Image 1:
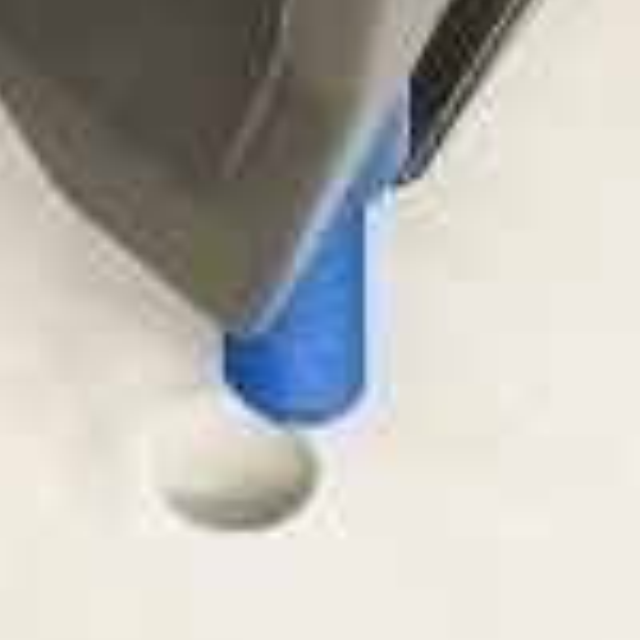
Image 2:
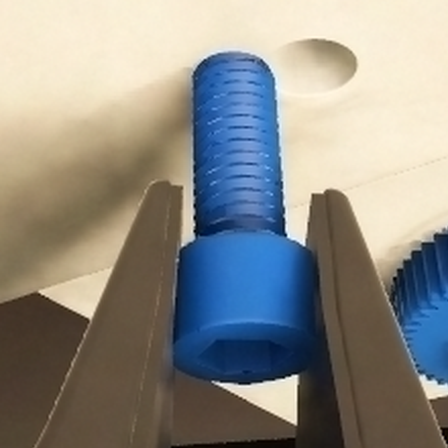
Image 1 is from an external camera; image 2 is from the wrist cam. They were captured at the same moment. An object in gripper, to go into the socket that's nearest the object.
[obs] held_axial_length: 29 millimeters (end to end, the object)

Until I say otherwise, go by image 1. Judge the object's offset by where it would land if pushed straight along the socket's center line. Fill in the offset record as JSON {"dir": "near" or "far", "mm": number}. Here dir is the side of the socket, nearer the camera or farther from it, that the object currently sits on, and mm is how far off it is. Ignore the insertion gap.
{"dir": "far", "mm": 6.4}
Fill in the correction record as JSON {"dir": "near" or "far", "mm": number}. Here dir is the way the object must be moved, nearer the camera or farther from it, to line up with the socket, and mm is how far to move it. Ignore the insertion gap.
{"dir": "near", "mm": 6.4}
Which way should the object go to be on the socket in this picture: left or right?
left
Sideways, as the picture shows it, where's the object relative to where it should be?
Too far right
